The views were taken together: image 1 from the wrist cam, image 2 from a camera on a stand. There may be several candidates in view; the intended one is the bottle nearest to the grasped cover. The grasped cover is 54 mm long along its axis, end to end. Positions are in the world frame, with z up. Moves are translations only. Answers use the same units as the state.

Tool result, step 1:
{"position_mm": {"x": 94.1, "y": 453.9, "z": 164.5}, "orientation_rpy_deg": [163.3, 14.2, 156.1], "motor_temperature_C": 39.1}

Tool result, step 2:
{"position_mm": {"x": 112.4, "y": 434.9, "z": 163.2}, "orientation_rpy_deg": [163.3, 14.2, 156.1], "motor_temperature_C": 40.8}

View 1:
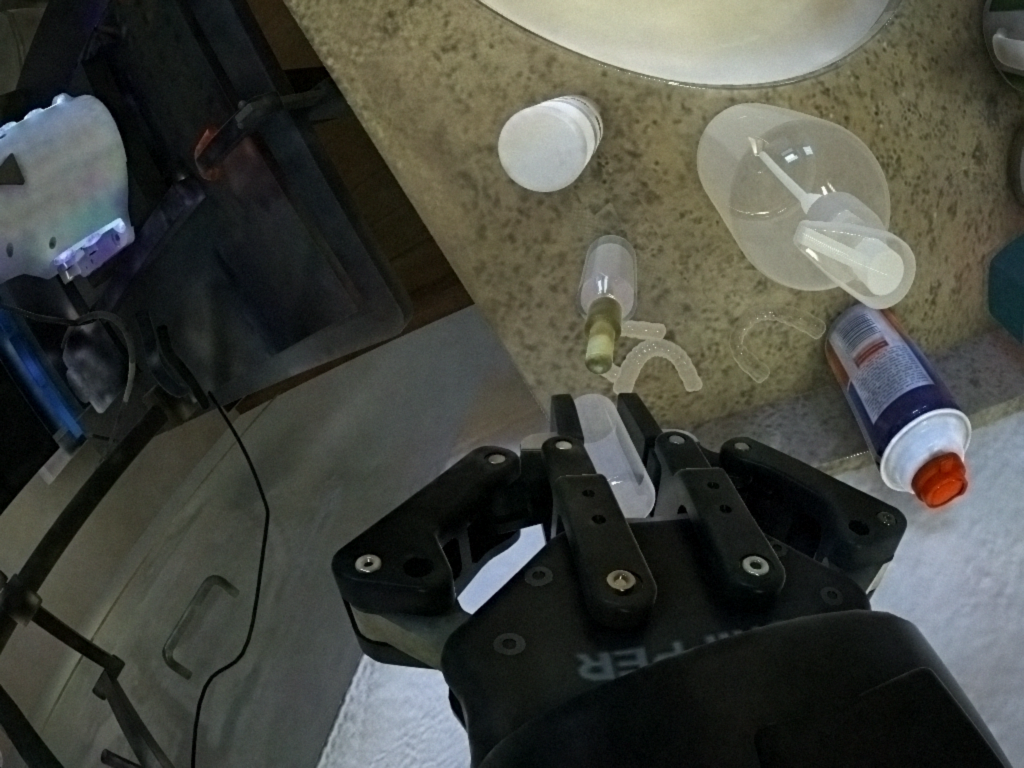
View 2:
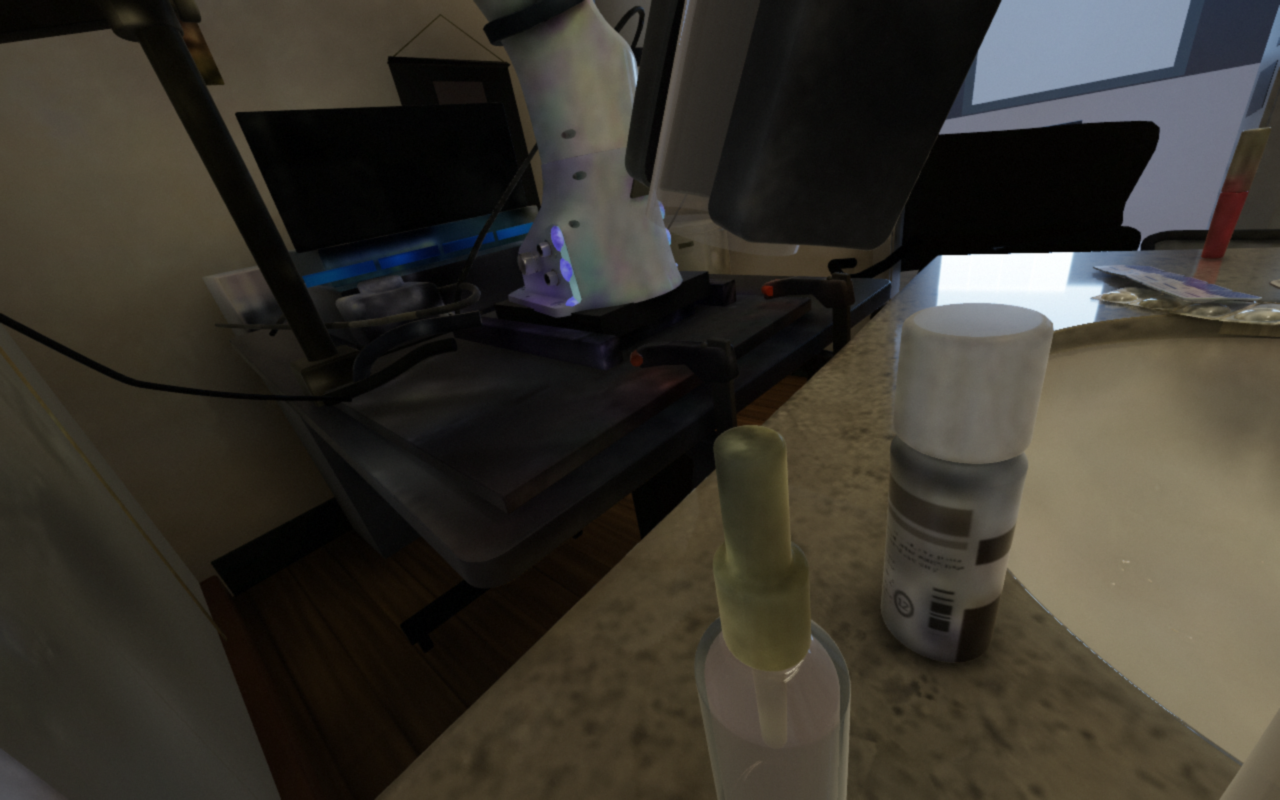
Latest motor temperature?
40.8 C
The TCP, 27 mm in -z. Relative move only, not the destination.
{"x": 0.0, "y": 0.0, "z": -27.0}
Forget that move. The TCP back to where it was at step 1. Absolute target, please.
{"x": 94.1, "y": 453.9, "z": 164.5}
